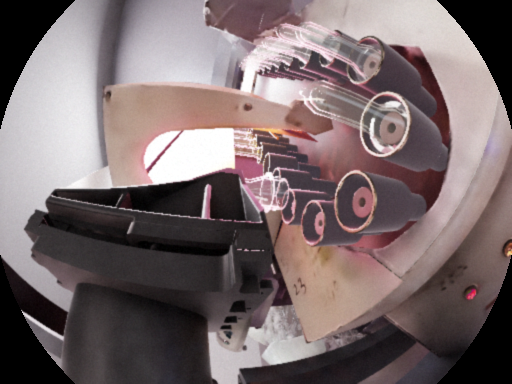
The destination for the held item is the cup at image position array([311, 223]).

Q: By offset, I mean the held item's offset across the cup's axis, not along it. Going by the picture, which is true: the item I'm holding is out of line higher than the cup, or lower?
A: higher
